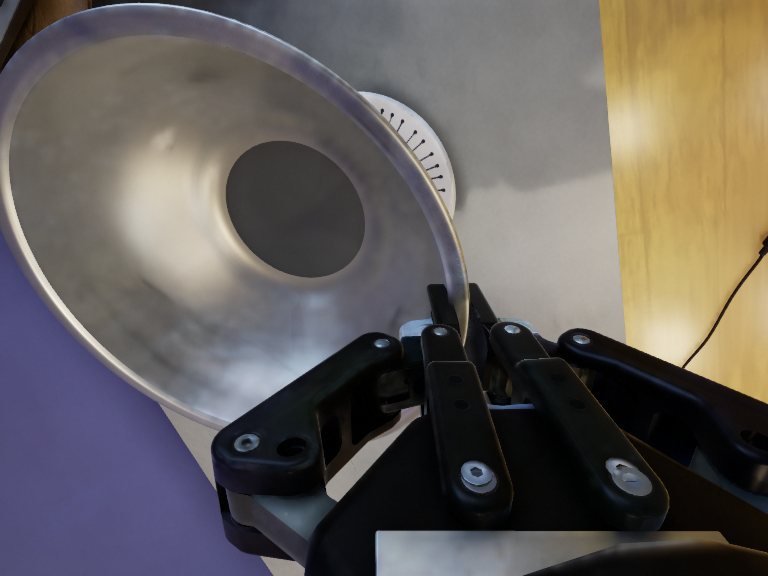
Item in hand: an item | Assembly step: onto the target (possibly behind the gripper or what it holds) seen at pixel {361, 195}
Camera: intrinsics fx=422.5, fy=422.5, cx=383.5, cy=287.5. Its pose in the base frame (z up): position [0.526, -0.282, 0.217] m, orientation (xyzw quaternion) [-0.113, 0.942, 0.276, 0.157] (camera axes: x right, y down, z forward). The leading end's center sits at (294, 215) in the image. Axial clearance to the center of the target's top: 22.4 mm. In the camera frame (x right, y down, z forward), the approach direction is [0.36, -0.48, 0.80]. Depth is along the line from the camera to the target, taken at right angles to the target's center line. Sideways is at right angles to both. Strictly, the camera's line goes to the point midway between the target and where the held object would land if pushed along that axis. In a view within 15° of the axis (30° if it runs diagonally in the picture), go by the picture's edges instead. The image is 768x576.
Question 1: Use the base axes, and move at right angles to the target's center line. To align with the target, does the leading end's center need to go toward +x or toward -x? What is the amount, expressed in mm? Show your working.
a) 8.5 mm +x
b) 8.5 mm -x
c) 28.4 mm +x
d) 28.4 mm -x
Move toward the bottom of the picture ≈ 11.7 mm, along [-0.70, 0.71, 0.00]
Move away from the viewer ≈ -28.5 mm, along [0.71, 0.70, 0.00]
x: 11.7 × -0.7 + -28.5 × 0.71 = -28.4 mm
Answer: d
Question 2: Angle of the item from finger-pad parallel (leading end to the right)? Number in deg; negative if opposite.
+14
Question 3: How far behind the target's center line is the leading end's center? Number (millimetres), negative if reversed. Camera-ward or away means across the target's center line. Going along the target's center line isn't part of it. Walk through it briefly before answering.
Leading end at (294, 215), target at (361, 195)
Gap along the axis ≈ 22.4 mm
Pushed straight on, it lands at (314, 202)
Its miss has a component of 41.8 px away from the viewer
Scale that way ≈ 1.47 px/mm
Offset = 41.8 / 1.47 = 28.4 mm
Answer: +28.4
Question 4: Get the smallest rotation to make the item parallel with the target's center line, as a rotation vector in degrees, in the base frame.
[3, 9, 0]
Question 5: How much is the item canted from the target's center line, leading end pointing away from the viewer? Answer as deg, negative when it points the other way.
+4
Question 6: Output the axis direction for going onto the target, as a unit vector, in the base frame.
[0.00, 0.00, -1.00]
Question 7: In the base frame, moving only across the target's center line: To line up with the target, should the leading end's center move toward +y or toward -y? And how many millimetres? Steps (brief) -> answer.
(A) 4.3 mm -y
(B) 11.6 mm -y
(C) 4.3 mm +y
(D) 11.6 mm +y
Move toward the bottom of the picture ≈ 11.7 mm, along [-0.70, 0.71, 0.00]
Move away from the viewer ≈ -28.5 mm, along [0.71, 0.70, 0.00]
y: 11.7 × 0.71 + -28.5 × 0.7 = -11.6 mm
Answer: B
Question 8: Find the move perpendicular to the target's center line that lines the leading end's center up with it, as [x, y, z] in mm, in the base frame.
[-28.5, -11.8, 0.0]
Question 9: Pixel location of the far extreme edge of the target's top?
(301, 235)
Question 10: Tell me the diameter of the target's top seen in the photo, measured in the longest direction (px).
193
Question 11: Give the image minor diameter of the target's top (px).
164
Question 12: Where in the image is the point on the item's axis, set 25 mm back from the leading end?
(275, 236)
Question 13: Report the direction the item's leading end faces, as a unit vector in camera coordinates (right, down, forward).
[0.22, -0.57, 0.79]
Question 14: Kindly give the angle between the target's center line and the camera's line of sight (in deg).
30
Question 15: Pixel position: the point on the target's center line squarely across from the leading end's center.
(343, 208)
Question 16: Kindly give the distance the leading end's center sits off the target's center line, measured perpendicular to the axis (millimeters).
30.8
